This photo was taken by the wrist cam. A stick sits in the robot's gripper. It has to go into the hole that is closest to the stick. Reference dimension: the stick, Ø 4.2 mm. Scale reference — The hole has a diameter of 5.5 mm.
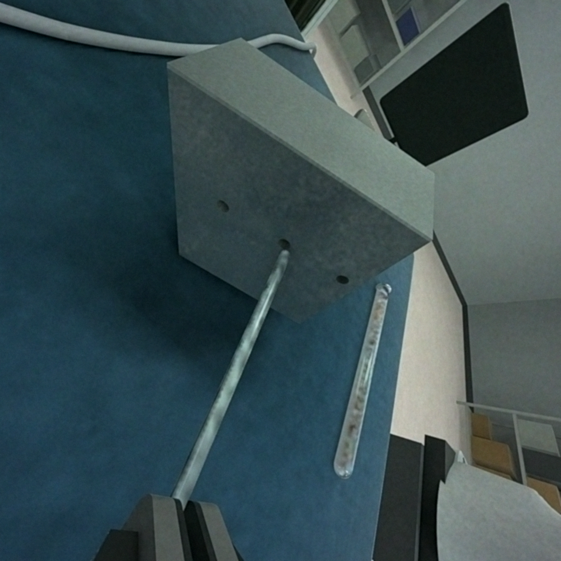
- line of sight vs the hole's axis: 49 degrees
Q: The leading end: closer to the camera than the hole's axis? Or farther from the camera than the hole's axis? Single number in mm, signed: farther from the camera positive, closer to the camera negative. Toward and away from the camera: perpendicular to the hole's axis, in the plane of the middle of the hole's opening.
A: 1.4
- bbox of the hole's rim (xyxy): [278, 238, 290, 249]
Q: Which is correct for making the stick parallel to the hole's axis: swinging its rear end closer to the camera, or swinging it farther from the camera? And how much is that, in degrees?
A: 1 degree closer
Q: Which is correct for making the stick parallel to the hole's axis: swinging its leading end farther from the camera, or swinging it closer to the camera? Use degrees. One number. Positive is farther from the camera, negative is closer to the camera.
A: 1
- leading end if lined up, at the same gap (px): (282,247)
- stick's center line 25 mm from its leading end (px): (263,304)
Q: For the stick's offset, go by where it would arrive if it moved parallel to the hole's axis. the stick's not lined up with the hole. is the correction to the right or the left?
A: to the left
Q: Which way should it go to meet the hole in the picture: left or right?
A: Left
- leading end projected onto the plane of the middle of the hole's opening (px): (288,249)
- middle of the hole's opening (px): (284,244)
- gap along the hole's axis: 2.3 mm
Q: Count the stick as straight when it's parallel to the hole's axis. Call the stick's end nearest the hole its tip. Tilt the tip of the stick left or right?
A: Right
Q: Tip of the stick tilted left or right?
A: Left
